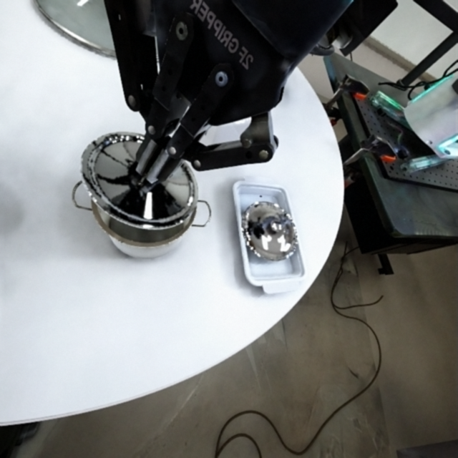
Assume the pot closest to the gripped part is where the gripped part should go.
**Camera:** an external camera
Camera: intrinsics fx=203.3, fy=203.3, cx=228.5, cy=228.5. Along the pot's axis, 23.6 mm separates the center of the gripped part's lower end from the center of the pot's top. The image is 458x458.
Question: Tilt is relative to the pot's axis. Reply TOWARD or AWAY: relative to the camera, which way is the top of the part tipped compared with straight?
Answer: AWAY
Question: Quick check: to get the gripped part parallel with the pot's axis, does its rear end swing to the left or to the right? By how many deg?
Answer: 14.3° left
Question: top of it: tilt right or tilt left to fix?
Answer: left
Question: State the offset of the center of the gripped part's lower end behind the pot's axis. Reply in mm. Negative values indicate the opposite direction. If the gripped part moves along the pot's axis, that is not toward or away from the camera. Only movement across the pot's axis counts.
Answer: 9
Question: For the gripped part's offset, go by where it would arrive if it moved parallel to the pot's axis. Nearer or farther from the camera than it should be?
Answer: farther
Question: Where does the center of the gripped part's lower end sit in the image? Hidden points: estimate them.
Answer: (147, 179)
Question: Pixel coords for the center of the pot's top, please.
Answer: (148, 200)
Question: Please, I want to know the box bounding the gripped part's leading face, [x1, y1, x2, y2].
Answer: [79, 133, 197, 229]
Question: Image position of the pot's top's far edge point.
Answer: (148, 159)
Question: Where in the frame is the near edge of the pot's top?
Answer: (148, 247)
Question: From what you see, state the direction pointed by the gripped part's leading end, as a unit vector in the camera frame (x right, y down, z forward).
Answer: [-0.56, 0.38, 0.73]
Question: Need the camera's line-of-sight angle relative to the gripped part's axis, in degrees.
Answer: 38.6
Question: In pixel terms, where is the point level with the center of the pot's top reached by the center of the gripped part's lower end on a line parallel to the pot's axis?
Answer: (147, 192)
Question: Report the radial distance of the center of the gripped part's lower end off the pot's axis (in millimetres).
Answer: 9
